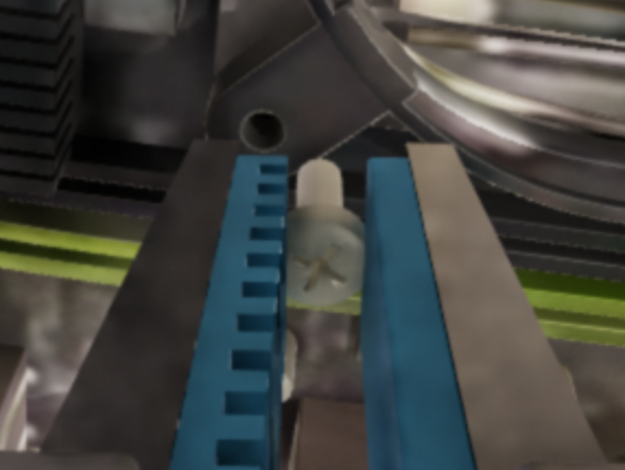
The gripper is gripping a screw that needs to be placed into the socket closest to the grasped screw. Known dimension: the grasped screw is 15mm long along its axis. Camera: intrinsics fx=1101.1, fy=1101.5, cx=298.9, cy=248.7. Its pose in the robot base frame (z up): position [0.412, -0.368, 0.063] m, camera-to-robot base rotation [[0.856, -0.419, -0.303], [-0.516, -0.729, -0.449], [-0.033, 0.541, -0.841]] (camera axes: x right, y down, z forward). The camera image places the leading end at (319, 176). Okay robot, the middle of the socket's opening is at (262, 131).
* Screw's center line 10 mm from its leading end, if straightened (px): (317, 235)

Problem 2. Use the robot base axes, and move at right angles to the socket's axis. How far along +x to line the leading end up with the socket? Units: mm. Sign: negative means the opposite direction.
-6.2

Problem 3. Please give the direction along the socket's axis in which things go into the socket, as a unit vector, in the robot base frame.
[0.00, 0.00, -1.00]

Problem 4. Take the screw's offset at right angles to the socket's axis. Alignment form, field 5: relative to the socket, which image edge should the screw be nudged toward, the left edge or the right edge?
Left edge

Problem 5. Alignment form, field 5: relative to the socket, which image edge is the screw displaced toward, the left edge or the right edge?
Right edge

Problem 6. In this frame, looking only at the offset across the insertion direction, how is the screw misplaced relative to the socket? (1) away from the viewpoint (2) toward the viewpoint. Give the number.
2

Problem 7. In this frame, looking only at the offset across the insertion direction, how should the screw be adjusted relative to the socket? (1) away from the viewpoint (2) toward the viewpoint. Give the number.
1

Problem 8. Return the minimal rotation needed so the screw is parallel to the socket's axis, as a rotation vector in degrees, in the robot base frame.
[0, -2, 0]
